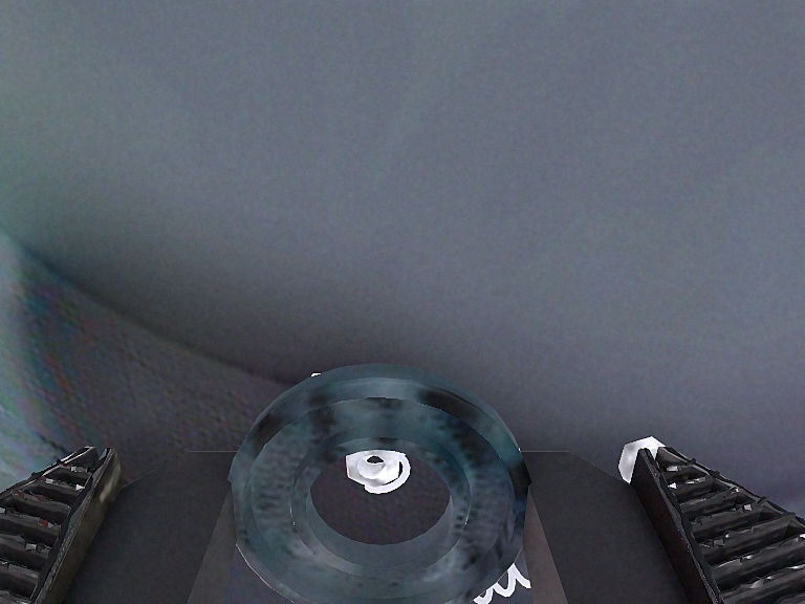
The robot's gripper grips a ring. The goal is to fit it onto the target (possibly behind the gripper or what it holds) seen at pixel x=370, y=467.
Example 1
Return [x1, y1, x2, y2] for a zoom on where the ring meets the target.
[210, 204, 610, 604]
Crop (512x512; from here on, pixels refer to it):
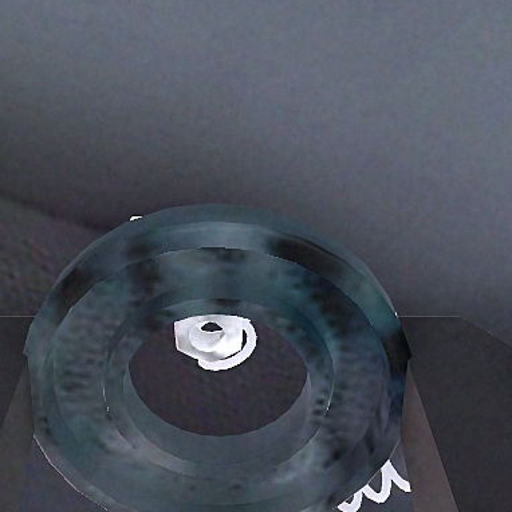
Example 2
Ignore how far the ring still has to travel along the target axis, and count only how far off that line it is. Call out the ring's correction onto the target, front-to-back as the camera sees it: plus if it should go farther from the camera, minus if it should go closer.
+2.1 mm
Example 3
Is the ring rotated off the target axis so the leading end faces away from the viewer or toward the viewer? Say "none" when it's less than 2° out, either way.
none
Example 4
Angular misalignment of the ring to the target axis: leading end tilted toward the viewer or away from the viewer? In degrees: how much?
away, 0.8°
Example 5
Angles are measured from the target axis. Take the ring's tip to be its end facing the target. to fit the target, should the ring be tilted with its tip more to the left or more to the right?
right
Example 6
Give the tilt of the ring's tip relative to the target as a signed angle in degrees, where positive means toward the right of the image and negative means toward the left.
-3.7°
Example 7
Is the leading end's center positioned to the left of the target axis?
no
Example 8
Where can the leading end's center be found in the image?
(218, 366)
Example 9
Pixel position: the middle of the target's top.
(205, 337)
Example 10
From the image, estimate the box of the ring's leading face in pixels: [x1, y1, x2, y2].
[33, 203, 402, 503]
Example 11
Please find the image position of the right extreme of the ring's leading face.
(400, 387)
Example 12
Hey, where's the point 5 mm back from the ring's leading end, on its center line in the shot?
(217, 393)
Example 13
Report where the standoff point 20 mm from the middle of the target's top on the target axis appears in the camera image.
(186, 445)
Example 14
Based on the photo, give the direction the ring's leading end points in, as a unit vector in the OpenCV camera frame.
[0.00, -0.39, 0.92]
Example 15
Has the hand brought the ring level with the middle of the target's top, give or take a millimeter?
no
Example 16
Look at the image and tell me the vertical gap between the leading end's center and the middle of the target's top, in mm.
8.1 mm
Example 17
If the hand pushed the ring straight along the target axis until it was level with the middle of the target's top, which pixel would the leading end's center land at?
(224, 327)
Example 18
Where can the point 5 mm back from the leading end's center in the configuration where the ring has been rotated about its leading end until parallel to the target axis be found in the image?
(214, 393)
